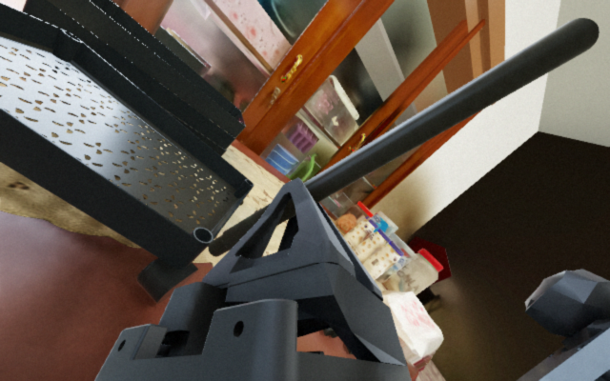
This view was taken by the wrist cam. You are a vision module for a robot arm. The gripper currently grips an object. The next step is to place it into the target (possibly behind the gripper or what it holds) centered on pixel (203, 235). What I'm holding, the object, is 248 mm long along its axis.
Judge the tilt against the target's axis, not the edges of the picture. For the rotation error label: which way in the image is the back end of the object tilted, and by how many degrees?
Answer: Right, 13°

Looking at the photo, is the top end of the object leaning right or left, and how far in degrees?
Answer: Right, 13°

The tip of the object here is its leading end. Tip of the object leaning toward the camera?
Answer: No

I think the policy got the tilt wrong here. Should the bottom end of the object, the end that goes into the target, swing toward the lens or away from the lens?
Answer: toward

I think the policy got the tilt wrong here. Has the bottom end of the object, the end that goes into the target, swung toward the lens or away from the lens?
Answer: away

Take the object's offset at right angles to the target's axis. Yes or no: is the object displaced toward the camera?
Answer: Yes

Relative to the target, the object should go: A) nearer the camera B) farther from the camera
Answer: B

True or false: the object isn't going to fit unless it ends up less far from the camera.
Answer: False

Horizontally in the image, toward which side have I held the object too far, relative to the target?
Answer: The right.

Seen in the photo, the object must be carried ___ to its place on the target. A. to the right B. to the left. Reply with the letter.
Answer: B
